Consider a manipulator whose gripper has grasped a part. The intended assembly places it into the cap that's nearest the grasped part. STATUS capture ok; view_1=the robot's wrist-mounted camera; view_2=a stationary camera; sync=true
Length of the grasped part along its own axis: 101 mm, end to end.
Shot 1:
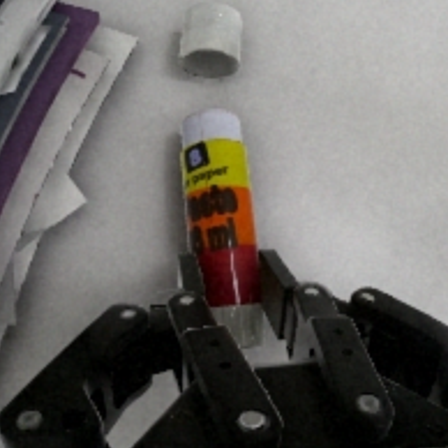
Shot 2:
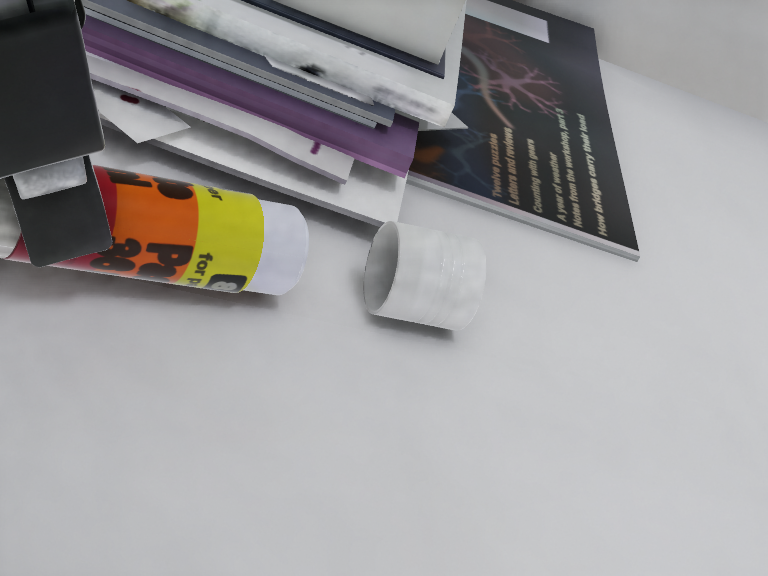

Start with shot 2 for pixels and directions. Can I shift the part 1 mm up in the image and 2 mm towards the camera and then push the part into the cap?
No. That move goes the wrong way. Swing the part's rear end 10° away from the camera, pivoting on its leading end. Move the part 1 mm up in the image and 2 mm away from the camera. Then push it straight in.
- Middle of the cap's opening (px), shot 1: [209, 64]
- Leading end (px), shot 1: [209, 119]
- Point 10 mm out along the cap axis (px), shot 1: [207, 82]
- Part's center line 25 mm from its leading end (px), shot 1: [215, 170]
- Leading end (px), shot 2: [290, 251]
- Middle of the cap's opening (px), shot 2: [380, 267]
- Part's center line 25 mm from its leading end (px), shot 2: [213, 238]
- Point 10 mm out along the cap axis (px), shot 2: [350, 261]
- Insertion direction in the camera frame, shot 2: [0.92, 0.18, 0.34]
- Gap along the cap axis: 30 mm
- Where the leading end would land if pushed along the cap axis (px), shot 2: [382, 269]
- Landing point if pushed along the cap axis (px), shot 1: [213, 64]
